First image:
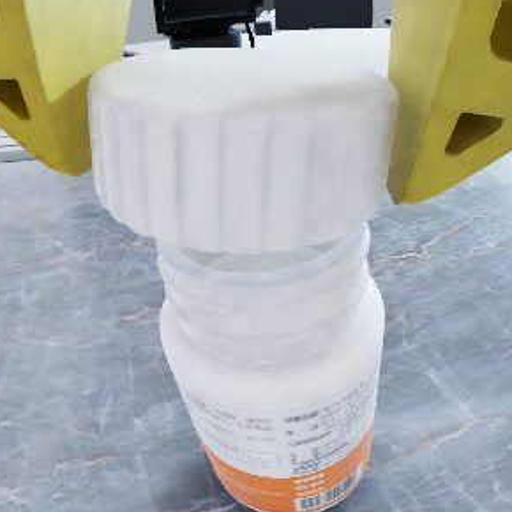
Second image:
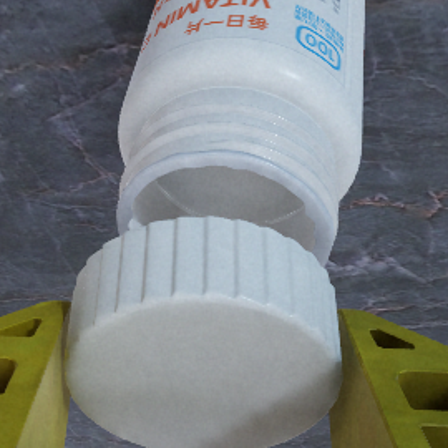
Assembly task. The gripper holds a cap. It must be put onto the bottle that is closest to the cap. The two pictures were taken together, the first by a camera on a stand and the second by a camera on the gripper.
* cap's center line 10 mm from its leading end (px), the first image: [242, 104]
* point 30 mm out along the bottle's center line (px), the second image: [195, 392]
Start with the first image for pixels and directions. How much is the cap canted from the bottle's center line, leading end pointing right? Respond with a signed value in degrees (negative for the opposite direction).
-7
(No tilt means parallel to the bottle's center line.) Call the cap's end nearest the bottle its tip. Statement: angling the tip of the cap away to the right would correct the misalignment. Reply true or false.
true
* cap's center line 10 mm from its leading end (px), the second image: [202, 359]
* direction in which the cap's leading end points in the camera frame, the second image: [0.05, -0.69, 0.73]
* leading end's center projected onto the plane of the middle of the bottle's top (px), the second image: [212, 257]
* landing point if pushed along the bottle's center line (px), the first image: [247, 233]
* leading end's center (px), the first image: [240, 171]
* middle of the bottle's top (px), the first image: [259, 214]
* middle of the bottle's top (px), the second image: [222, 235]
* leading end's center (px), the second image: [203, 307]
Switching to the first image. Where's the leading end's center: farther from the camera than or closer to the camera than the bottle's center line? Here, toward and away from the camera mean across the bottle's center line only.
closer
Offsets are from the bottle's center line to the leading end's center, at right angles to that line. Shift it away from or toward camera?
Away
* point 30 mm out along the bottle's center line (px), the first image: [243, 31]
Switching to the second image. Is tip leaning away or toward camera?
away
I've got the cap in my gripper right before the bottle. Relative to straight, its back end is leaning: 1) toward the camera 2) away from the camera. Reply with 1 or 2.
1
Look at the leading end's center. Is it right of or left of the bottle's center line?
left
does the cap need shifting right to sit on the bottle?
yes
